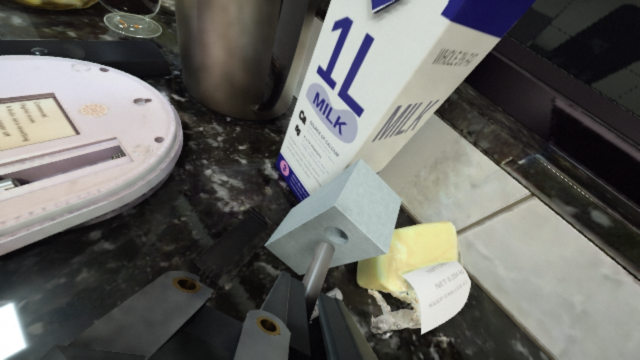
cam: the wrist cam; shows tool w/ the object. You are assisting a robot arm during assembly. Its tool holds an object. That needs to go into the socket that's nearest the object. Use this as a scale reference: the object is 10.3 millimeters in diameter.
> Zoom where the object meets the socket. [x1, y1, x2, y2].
[260, 210, 370, 320]
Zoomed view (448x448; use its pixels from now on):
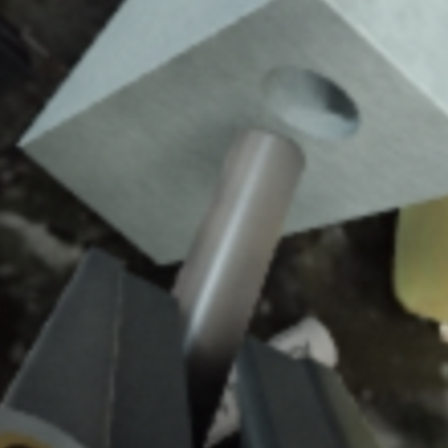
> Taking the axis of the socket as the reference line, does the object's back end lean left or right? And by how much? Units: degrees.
5 degrees right
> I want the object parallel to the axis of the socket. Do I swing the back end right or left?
Left
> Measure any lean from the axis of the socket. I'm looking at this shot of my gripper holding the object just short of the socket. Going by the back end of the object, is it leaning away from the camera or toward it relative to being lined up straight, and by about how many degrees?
Away from the camera, 9°
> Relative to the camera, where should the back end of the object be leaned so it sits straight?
Toward the camera
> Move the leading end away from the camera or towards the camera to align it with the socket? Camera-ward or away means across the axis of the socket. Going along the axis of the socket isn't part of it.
Towards
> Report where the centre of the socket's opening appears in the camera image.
(309,103)
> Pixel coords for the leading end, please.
(273,142)
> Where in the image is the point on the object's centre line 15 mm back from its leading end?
(233,246)
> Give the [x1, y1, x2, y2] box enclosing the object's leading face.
[239, 122, 308, 161]
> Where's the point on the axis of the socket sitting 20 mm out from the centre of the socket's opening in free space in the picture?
(249,227)
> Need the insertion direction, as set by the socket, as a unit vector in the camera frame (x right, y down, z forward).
[0.43, -0.60, 0.68]
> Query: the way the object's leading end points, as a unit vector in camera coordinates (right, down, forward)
[0.37, -0.73, 0.58]
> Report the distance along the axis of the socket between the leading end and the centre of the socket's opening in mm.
5 mm
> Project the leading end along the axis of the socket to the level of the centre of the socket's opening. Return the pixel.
(287,114)
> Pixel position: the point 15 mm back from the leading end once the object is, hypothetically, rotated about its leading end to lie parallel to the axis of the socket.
(226,235)
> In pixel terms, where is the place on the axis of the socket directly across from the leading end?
(295,132)
